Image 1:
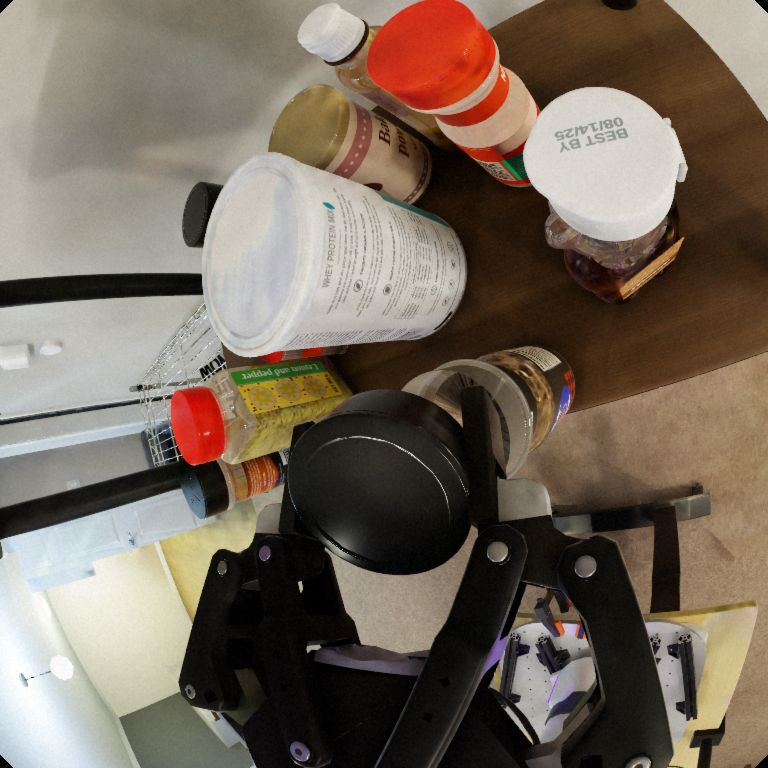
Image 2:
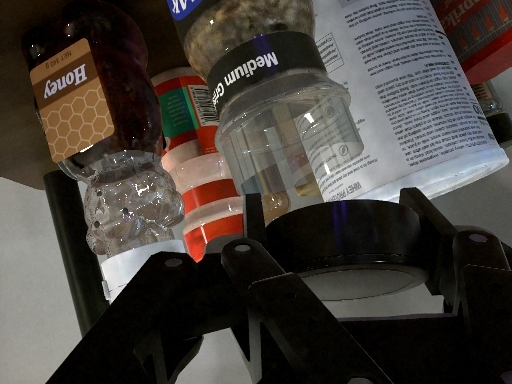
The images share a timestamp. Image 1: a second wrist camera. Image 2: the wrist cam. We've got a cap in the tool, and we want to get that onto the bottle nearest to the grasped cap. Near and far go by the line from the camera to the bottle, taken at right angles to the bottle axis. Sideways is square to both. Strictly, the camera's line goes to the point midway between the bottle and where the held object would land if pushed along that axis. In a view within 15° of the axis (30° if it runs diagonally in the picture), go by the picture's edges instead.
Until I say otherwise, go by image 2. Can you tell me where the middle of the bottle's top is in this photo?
x=284, y=128
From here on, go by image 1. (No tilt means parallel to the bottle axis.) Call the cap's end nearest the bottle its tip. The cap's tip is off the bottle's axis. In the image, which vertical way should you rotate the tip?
Down
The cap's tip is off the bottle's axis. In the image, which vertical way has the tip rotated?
Up
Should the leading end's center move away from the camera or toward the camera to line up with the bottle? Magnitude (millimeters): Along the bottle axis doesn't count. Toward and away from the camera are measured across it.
Toward, 5.6 mm
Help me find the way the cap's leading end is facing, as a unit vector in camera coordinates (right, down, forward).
[0.32, -0.29, 0.90]
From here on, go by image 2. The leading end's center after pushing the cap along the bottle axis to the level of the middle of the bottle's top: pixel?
x=297, y=121
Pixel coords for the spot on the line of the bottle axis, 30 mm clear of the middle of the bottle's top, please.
x=312, y=205
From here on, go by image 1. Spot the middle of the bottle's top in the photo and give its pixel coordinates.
x=466, y=427
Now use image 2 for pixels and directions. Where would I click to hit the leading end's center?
x=338, y=230
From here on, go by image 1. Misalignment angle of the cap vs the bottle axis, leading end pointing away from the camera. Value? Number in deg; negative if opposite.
+11
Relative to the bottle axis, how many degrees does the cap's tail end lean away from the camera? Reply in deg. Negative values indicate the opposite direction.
-11
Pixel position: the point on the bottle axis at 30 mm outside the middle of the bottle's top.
x=425, y=449
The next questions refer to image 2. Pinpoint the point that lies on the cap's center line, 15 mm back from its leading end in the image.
x=344, y=273
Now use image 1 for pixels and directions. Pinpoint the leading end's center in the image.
x=394, y=470
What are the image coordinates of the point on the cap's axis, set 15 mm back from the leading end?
x=377, y=498
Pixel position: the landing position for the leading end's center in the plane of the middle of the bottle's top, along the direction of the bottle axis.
x=456, y=435
